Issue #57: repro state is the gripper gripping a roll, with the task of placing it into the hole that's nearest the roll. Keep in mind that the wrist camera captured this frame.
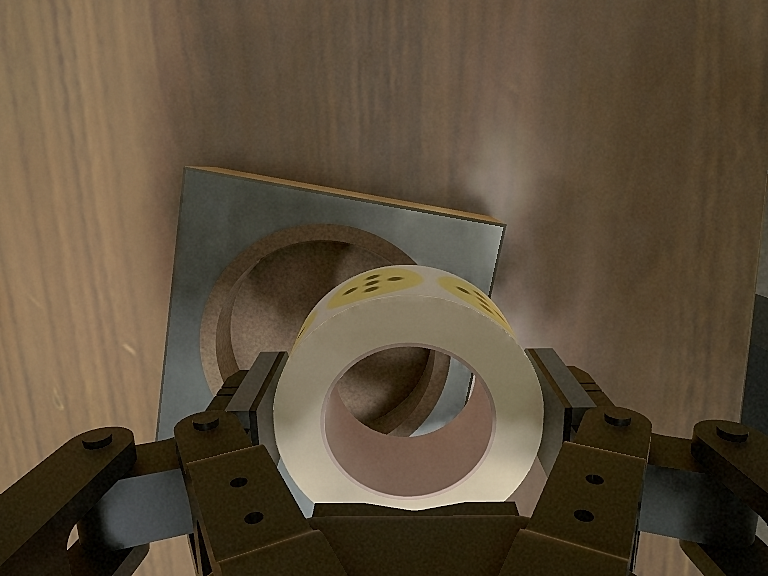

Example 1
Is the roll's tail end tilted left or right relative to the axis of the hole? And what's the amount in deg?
1.4° right
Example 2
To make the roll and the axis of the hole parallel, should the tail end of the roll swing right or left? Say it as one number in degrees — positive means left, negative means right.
1.4
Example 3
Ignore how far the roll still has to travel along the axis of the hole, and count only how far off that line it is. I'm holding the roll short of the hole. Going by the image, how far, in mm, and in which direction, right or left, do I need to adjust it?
24.4 mm, left
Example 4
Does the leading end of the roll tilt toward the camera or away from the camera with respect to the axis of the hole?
Toward
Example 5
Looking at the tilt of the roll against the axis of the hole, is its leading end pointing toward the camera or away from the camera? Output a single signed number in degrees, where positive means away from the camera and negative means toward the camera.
-4.6
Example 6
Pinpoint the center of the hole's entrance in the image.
(325,349)
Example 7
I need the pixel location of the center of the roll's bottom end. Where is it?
(405,374)
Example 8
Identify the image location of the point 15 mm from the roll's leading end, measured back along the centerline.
(406,399)
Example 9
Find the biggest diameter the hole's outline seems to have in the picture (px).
220
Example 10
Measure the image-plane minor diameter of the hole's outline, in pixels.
209
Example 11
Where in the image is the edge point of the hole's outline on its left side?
(216,331)
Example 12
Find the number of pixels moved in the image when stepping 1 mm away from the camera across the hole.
3.1
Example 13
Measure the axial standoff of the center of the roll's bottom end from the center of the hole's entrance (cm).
1.76
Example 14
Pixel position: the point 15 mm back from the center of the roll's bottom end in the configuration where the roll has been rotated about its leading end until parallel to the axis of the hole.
(406,395)
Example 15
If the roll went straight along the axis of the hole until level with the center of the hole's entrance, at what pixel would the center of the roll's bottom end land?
(404,354)
